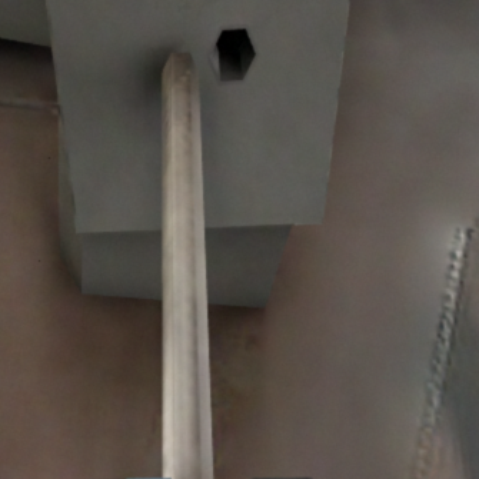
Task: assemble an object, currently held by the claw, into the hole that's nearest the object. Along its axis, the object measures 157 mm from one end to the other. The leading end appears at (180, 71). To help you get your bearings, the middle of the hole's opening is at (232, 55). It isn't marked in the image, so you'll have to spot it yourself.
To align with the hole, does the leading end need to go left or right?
Right
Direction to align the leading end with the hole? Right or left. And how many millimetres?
8.2 mm right
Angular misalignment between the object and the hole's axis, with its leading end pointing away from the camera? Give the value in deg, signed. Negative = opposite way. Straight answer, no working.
-9
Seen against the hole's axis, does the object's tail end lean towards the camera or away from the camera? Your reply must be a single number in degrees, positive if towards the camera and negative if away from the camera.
-9
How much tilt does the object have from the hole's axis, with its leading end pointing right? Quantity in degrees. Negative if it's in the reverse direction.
1
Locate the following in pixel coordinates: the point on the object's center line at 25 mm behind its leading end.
(182, 174)
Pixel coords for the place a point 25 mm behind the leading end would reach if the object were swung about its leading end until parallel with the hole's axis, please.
(181, 143)
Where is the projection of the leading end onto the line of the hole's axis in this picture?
(234, 65)
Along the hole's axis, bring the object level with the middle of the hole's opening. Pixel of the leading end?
(180, 60)
